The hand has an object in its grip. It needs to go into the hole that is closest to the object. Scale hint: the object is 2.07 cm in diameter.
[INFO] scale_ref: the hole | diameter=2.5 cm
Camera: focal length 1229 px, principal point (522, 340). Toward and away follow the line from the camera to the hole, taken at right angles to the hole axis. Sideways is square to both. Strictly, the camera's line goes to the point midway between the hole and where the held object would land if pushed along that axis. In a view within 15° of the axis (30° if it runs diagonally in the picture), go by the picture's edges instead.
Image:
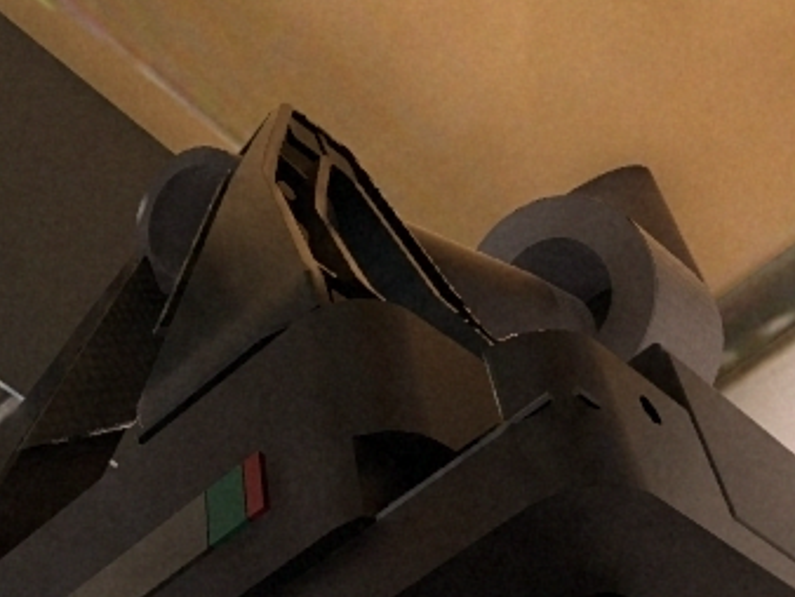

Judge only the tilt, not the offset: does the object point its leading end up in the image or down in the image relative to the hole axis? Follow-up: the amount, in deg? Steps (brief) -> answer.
Leading end at (551, 340)
50 mm back along its center line: (404, 292)
If it were straight, that would be at (420, 271)
The difference has a component of 25.4 px down in the image
At about 6.35 px/mm, that's 25.4 / 6.35 = 4.0 mm
Its back end leans asin(4.0 / 50) = 5° that way, so its leading end points up in the image
Final answer: up, 5°

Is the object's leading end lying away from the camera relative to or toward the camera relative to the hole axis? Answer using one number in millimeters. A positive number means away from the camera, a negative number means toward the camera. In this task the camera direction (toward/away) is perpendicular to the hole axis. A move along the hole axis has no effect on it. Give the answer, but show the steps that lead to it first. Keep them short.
Leading end at (551, 340), hole at (552, 298)
Gap along the axis ≈ 1.6 mm
Pushed straight in, it lands at (555, 342)
Its miss has a component of 24.1 px toward the camera
Scale that way ≈ 4.52 px/mm
Offset = 24.1 / 4.52 = 5.3 mm
Final answer: -5.3

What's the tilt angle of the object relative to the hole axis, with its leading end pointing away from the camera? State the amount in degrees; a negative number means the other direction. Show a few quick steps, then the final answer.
If it were straight, the object would be seen about 28° from end-on
It's seen about 29° from end-on
Its back end leans 29 - 28 = 1° away from the camera, so its leading end points toward the camera
Final answer: -1

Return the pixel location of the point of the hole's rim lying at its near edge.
(602, 326)

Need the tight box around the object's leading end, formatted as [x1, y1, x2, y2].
[507, 291, 597, 390]

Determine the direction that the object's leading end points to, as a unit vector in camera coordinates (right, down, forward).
[0.48, 0.15, 0.86]
